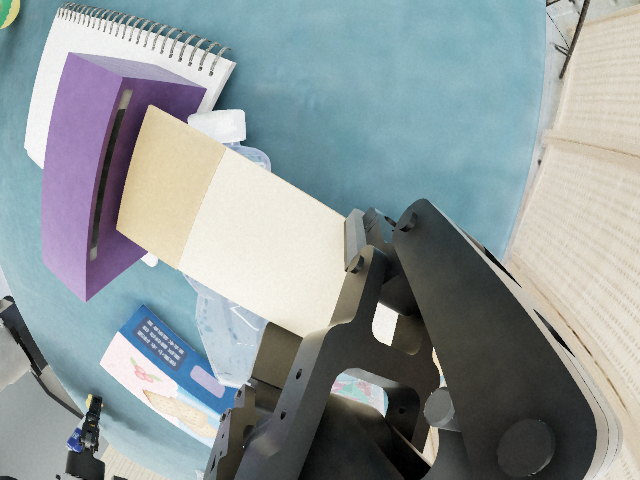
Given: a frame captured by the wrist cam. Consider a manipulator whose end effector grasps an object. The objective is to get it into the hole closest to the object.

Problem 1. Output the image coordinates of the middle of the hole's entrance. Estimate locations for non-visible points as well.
(102,186)
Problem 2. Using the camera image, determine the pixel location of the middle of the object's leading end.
(127,172)
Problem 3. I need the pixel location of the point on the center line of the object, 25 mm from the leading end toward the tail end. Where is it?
(166,198)
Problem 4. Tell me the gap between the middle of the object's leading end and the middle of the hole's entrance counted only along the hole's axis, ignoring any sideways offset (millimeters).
3.2
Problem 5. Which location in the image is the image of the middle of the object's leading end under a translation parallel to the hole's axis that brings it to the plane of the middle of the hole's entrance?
(123,169)
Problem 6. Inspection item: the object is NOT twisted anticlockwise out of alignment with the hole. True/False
False
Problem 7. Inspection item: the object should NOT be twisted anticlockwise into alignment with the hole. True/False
True
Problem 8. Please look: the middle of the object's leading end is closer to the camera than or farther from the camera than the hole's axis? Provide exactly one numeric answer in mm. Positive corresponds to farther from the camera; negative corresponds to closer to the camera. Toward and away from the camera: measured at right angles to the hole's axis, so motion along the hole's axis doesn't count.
7.6
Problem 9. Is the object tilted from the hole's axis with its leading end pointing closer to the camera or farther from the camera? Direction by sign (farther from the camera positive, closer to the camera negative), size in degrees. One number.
-5
